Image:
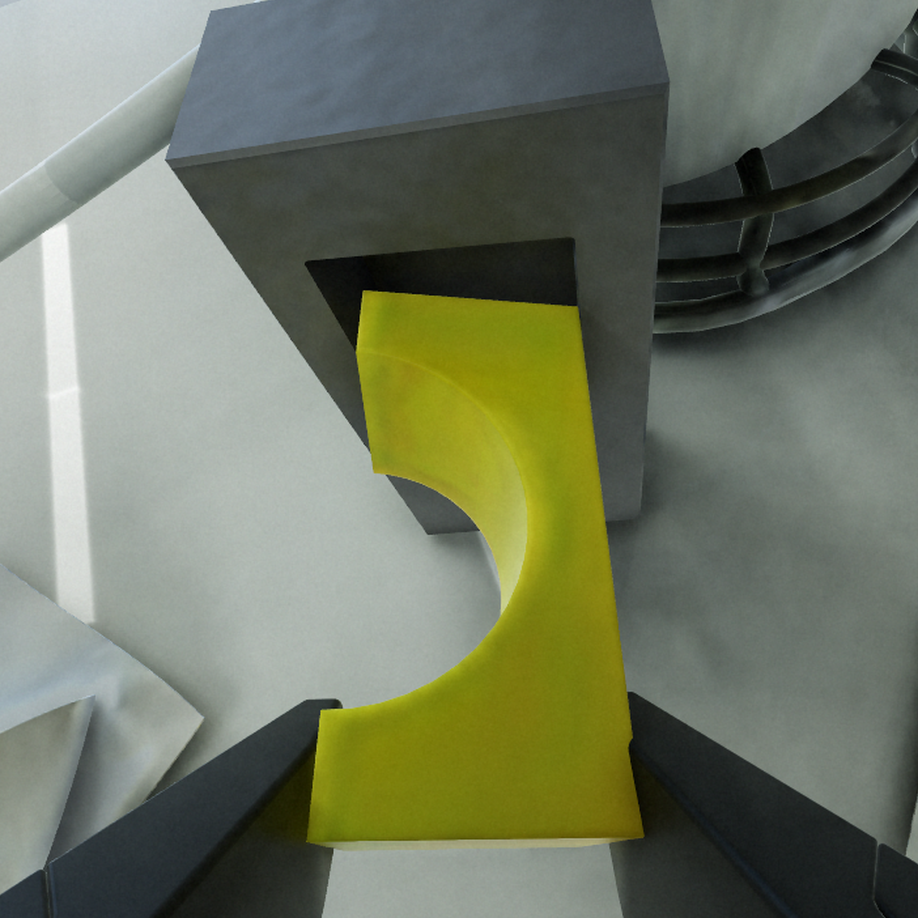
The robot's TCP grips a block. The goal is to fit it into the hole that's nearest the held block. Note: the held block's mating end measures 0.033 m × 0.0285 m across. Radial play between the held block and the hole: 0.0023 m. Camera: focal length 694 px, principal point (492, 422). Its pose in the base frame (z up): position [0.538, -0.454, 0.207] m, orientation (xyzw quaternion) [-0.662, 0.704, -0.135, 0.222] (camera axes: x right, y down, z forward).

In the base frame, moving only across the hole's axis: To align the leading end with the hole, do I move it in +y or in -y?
-y
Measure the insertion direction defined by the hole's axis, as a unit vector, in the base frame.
[1.00, -0.01, 0.00]
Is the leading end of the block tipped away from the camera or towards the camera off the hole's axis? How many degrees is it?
Away, 3.2 deg
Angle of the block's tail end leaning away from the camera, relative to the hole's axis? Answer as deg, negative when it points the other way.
-3.2
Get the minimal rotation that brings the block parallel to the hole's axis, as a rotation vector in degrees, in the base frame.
[0, -3, 0]
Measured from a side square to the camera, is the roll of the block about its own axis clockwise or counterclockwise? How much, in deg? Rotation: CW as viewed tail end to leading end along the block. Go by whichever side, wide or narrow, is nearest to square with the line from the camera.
Clockwise, 3.0 deg
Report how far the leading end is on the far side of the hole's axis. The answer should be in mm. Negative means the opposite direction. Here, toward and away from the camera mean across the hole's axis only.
6
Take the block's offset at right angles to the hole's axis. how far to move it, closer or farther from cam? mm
closer, 6 mm
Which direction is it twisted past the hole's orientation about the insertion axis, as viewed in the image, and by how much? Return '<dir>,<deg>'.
clockwise,13.9
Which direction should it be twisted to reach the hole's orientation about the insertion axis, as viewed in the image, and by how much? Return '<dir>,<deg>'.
counterclockwise,13.9
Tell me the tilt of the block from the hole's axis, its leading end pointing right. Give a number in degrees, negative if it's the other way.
0.1
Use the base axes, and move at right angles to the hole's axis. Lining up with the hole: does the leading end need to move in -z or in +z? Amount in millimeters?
+z, 6 mm
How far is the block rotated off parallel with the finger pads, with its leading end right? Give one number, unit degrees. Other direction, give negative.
0.3
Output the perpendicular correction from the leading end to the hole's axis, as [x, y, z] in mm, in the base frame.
[0.0, -0.7, 5.9]
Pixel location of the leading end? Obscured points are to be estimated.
(467, 367)
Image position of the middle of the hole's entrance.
(464, 336)
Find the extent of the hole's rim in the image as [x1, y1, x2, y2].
[303, 227, 587, 412]
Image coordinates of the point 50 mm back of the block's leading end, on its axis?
(467, 727)
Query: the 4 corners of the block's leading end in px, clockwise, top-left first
(362, 287), (581, 296), (545, 427), (377, 423)
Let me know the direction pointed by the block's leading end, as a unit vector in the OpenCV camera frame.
[-0.02, -0.84, 0.54]
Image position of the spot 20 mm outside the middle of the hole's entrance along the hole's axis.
(465, 462)
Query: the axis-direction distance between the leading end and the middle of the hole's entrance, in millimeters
1 mm
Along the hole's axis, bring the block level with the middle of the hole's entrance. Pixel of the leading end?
(467, 360)
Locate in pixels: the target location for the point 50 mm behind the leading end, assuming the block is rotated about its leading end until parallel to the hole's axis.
(468, 731)
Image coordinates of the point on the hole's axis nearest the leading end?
(464, 344)
